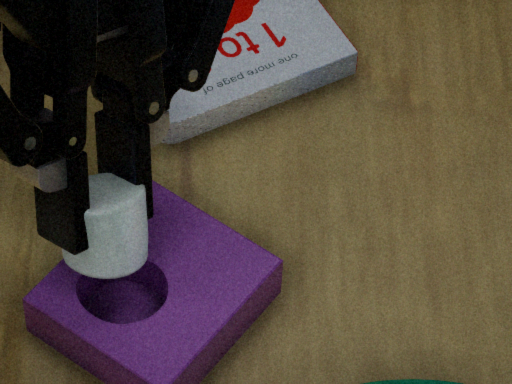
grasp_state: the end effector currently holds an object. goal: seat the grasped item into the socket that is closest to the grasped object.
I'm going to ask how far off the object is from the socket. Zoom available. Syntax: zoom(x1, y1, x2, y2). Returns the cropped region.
zoom(30, 110, 280, 360)
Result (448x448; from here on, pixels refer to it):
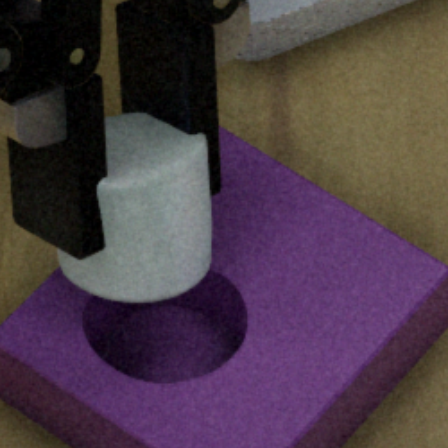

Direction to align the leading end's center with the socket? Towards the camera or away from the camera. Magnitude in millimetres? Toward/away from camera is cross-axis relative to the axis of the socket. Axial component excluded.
7.6 mm towards

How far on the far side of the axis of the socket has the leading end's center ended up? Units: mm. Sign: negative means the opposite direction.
7.6

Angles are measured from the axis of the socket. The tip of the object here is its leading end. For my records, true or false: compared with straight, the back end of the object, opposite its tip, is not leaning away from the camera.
False

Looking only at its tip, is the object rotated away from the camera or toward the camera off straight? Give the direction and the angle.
Toward the camera, 22.4°

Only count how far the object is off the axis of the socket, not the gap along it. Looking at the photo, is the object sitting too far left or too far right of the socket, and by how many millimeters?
Too far left, 4.9 mm

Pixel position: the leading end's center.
(136, 271)

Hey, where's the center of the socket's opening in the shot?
(164, 320)

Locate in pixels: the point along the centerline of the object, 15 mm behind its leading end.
(133, 206)

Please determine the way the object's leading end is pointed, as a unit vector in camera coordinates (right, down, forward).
[0.00, 0.87, 0.50]

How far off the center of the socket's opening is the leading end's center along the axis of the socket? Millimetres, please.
6.4 mm

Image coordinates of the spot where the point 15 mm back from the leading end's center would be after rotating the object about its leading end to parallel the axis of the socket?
(133, 226)

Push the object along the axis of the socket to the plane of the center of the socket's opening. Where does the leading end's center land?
(138, 290)

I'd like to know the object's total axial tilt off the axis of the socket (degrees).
22.4
